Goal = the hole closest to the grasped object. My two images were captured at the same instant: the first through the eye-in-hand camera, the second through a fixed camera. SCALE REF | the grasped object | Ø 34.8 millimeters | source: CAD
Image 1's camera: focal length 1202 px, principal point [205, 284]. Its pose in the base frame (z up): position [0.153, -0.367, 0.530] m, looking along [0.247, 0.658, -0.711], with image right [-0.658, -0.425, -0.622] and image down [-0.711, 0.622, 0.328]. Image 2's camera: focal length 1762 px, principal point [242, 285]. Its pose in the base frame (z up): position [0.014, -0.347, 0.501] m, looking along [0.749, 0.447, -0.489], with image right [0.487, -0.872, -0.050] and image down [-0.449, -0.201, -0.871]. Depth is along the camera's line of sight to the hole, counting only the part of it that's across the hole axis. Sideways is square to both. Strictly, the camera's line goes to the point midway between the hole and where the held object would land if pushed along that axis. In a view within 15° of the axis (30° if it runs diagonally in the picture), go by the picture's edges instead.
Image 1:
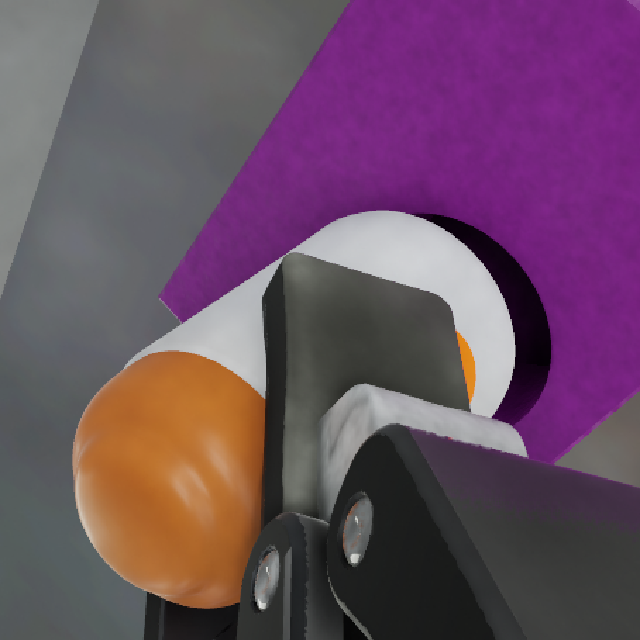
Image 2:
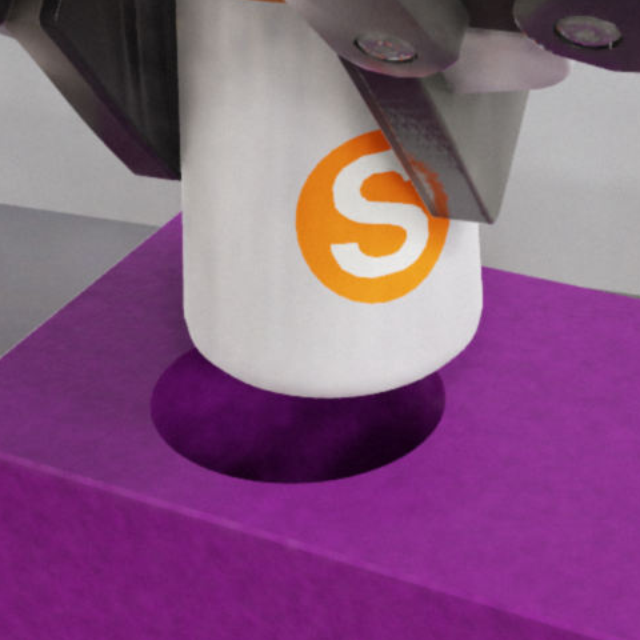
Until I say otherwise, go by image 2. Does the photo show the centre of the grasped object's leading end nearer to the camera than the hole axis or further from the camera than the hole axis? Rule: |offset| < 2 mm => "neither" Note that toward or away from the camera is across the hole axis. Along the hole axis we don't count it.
neither

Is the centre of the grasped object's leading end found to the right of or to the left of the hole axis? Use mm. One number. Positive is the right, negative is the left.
4.6

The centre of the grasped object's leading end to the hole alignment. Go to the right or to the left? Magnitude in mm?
left, 4.6 mm
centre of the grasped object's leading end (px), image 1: [406, 322]
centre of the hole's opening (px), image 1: [436, 328]
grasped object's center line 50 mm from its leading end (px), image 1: [183, 485]
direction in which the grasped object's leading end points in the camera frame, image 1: [0.61, -0.34, 0.71]
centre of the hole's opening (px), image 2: [297, 396]
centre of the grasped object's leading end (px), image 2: [333, 327]
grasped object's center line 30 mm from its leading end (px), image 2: [324, 93]
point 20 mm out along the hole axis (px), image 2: [291, 250]
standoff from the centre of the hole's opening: 9.3 mm
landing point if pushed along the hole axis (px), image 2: [335, 393]
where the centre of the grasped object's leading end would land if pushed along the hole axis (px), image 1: [438, 300]
